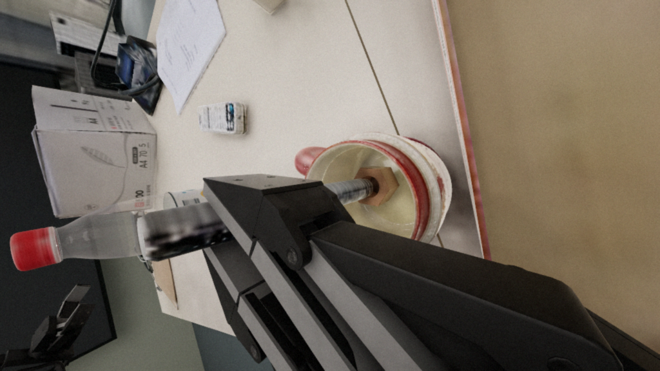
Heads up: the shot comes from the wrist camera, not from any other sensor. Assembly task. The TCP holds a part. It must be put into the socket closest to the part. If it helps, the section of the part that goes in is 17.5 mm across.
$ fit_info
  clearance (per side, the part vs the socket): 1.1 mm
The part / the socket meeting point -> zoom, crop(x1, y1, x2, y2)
crop(320, 140, 420, 240)
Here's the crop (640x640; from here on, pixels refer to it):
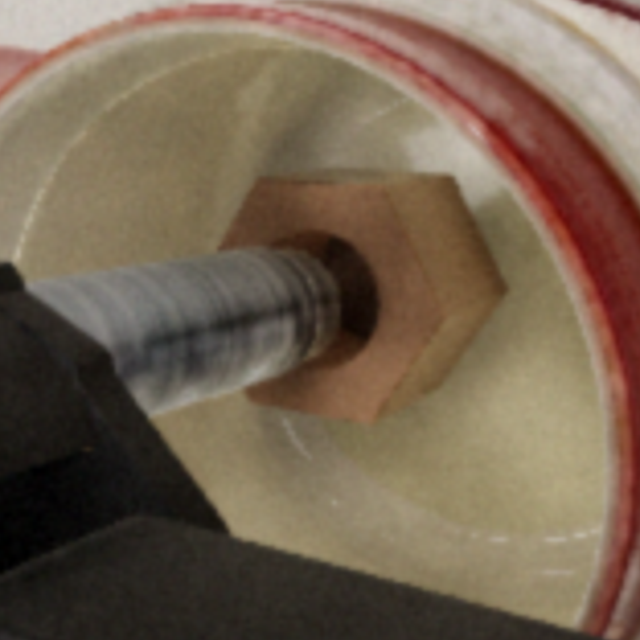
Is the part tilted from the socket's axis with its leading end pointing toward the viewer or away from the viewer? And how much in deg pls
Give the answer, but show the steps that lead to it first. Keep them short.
If it were straight, the part would be seen about 28° from end-on
It's seen about 30° from end-on
Its back end leans 30 - 28 = 2° away from the viewer, so its leading end points toward the viewer
Final answer: toward, 2 deg
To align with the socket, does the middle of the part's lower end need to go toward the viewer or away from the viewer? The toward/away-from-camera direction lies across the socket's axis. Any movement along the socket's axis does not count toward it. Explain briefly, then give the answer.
Leading end at [294, 304], socket at [311, 300]
Gap along the axis ≈ 0.9 mm
Pushed straight in, it lands at [297, 303]
Its miss has a component of 14.3 px away from the viewer
Scale that way ≈ 6.49 px/mm
Offset = 14.3 / 6.49 = 2.2 mm
Final answer: toward
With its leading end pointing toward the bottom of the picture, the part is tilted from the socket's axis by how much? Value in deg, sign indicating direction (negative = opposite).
2
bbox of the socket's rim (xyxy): [248, 229, 379, 370]
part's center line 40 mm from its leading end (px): [121, 344]
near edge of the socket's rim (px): [376, 279]
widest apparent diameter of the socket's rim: 144 px
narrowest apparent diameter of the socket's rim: 129 px
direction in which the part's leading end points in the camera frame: [0.64, -0.11, 0.76]
